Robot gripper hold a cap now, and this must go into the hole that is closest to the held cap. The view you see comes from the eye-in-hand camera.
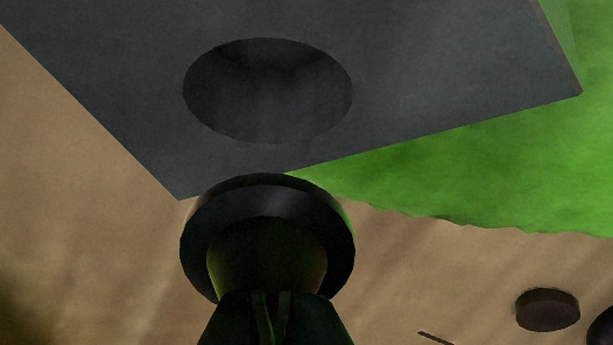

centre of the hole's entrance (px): [267, 93]
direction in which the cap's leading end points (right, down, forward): [0.04, -0.51, 0.86]
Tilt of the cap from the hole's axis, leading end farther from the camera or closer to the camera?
farther
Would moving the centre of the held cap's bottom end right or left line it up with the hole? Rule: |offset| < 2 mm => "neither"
neither
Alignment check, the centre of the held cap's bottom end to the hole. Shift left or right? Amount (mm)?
left, 1 mm
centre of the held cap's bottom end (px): [267, 233]
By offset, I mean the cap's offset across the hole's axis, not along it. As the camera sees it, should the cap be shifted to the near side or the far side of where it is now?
the far side
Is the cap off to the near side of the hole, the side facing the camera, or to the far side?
near
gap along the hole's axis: 17 mm
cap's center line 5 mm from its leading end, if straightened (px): [265, 282]
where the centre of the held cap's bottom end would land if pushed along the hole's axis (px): [273, 89]
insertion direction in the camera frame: [0.05, -0.74, 0.67]
